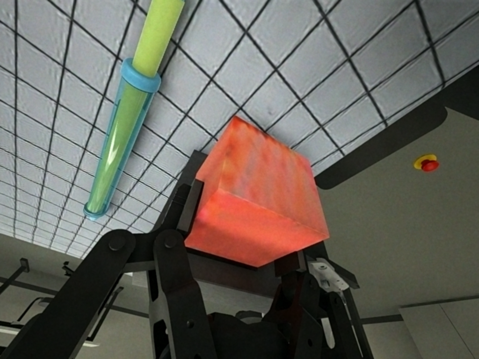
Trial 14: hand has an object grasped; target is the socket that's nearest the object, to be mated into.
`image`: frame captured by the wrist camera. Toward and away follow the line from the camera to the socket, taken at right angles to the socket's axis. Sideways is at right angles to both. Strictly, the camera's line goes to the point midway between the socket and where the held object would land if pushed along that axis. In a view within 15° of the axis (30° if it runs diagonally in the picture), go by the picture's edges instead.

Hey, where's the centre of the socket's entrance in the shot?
(223, 221)

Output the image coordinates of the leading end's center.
(224, 216)

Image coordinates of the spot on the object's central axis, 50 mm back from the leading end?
(257, 185)

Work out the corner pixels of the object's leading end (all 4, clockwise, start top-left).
(196, 173), (258, 200), (258, 268), (171, 243)

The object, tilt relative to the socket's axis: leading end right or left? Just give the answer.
left

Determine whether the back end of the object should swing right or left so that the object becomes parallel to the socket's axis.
left

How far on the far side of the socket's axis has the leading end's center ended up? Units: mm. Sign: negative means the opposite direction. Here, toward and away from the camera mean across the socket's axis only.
-3.1

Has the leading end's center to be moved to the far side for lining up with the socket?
yes

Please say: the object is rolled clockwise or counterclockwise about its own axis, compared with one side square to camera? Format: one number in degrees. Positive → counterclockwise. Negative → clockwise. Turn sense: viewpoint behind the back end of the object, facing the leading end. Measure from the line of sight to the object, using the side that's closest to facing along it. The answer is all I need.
31

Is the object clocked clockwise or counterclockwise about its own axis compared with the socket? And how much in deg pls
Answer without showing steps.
counterclockwise, 2 degrees

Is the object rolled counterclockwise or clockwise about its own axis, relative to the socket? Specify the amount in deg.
counterclockwise, 2 degrees
